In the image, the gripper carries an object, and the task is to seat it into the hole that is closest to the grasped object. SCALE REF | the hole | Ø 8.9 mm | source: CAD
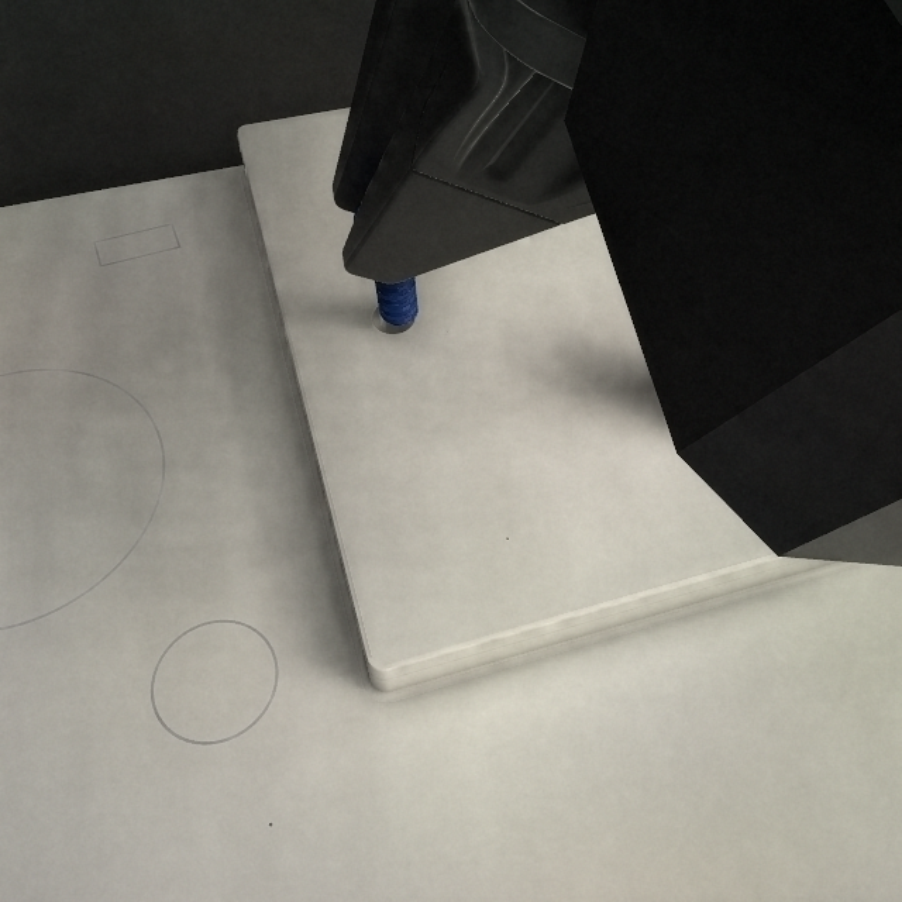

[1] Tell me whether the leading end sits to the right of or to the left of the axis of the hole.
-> right
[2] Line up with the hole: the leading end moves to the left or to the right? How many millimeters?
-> left, 1 mm
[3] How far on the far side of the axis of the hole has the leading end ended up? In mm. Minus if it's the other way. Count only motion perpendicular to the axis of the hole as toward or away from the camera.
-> -1
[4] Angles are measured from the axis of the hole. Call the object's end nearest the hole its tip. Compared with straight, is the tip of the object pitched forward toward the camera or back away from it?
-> The tip is pitched back away from the camera.
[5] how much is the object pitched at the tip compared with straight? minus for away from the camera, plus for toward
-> -5°
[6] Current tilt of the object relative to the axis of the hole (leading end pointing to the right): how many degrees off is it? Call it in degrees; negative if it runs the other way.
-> 3
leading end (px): [399, 311]
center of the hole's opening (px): [393, 317]
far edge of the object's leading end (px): [397, 295]
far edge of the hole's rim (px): [392, 301]
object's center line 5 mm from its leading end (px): [397, 296]
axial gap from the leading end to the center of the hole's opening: 3 mm
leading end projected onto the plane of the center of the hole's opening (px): [399, 321]
